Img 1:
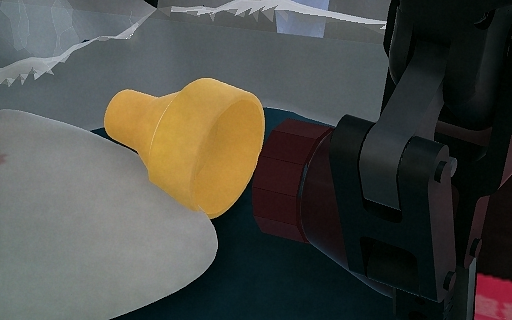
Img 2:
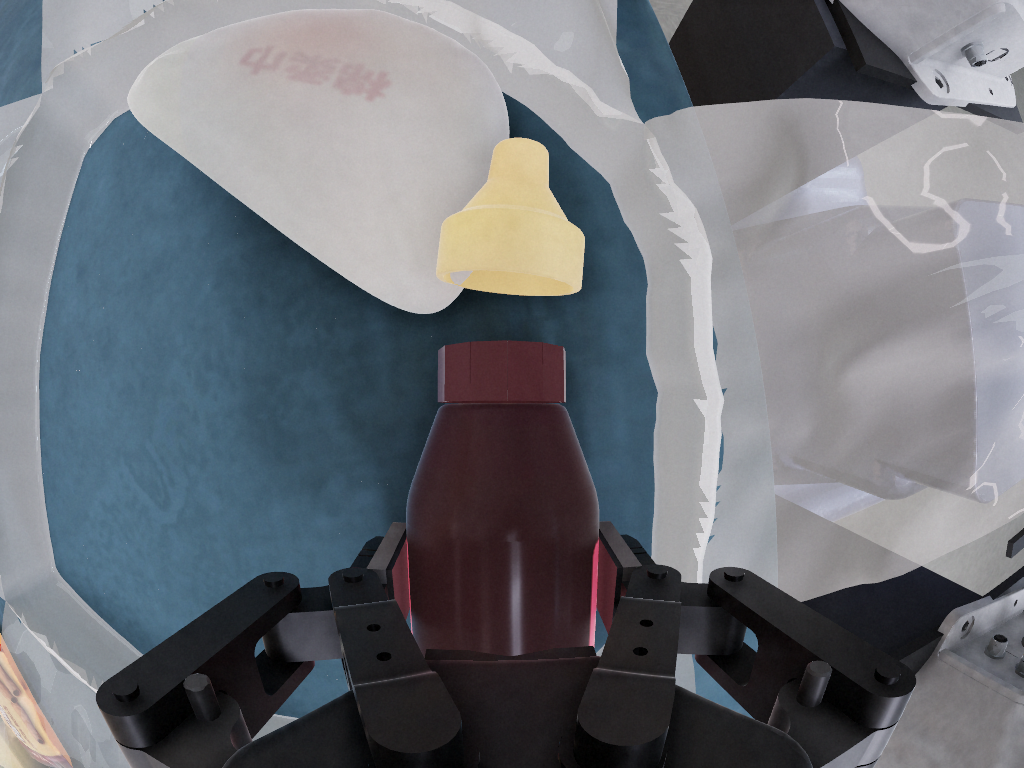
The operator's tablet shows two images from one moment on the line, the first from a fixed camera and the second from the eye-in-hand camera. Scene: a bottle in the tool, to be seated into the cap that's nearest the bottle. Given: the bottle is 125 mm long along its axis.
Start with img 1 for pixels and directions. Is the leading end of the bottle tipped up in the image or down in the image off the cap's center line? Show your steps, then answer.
Leading end at x=281, y=176
50 mm back along its center line: x=428, y=210
If it were straight, that would be at x=423, y=233
The difference has a component of 23.4 px up in the image
At about 3.38 px/mm, that's 23.4 / 3.38 = 6.9 mm
Its rear end leans asin(6.9 / 50) = 8° that way, so its leading end points down in the image
Answer: down

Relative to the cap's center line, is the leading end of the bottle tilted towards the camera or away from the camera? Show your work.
Leading end at x=281, y=176
50 mm back along its center line: x=428, y=210
If it were straight, that would be at x=423, y=233
The difference has a component of 1.8 px towards the camera
At about 1.1 px/mm, that's 1.8 / 1.1 = 1.6 mm
Its rear end leans asin(1.6 / 50) = 2° that way, so its leading end points away from the camera
Answer: away

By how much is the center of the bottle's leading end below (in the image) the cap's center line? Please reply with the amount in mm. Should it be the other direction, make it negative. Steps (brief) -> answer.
Leading end at x=281, y=176, cap at x=229, y=157
Gap along the axis ≈ 19.7 mm
Pushed straight in, it lands at x=229, y=155
Its miss has a component of 1.4 px up in the image
Scale that way ≈ 3.15 px/mm
Offset = 1.4 / 3.15 = 0.4 mm
Answer: -0.4
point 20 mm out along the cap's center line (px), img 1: x=282, y=178
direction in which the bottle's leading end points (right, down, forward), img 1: [-0.87, -0.20, 0.46]
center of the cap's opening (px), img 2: x=508, y=284
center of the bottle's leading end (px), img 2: x=502, y=350
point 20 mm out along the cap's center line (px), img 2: x=502, y=351
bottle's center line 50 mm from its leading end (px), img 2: x=502, y=521
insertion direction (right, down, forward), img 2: [0.09, -0.99, -0.04]
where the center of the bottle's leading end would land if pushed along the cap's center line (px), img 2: x=508, y=283

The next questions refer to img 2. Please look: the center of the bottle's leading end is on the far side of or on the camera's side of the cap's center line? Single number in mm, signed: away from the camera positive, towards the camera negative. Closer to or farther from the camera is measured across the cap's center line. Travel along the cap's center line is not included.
-0.6
